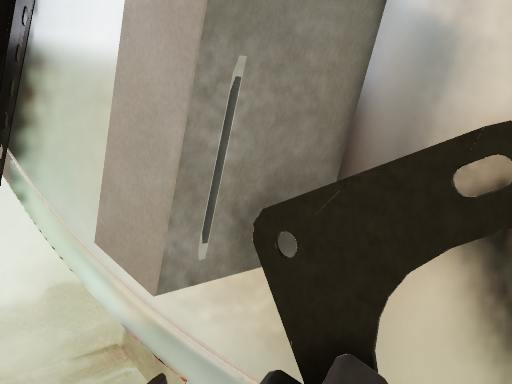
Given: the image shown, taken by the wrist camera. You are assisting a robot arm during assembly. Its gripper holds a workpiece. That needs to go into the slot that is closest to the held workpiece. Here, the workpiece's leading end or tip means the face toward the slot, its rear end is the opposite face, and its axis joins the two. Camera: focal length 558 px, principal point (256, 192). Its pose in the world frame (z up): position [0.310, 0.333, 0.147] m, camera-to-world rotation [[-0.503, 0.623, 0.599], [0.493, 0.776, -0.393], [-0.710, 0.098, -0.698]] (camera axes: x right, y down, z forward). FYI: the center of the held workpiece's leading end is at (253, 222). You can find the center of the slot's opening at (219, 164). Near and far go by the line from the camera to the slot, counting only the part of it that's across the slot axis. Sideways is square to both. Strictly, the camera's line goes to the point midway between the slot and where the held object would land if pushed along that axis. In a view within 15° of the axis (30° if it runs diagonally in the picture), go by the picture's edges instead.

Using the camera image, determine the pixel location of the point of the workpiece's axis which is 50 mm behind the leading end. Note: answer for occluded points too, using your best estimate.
(424, 336)
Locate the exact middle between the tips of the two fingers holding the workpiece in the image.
(325, 374)
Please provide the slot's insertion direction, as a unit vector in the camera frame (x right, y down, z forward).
[-0.67, -0.39, 0.63]
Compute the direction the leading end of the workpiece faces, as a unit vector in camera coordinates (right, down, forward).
[-0.71, -0.44, 0.54]
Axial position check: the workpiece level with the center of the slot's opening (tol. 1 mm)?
No
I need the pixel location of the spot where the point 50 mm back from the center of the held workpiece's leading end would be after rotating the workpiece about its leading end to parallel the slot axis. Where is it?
(421, 328)
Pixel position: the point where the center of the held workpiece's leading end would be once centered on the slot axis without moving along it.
(251, 182)
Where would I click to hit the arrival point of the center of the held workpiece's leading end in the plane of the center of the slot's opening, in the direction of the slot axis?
(223, 203)
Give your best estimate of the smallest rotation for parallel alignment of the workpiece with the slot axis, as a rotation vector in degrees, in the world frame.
[4, 2, 4]
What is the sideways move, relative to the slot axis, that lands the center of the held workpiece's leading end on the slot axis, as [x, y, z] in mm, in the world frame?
[-10.1, -5.4, 4.1]
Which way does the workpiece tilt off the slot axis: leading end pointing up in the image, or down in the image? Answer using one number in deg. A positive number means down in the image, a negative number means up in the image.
-1
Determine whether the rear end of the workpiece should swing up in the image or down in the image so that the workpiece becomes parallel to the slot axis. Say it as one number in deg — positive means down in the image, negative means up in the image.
-1
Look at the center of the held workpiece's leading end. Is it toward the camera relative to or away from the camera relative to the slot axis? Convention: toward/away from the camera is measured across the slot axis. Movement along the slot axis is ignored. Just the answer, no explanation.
Away
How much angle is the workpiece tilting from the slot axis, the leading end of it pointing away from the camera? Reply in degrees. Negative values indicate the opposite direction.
-6
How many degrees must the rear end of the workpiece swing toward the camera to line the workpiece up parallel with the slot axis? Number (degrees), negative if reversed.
6
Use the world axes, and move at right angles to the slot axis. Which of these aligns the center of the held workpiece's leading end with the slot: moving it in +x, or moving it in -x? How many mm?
-x, 10.1 mm
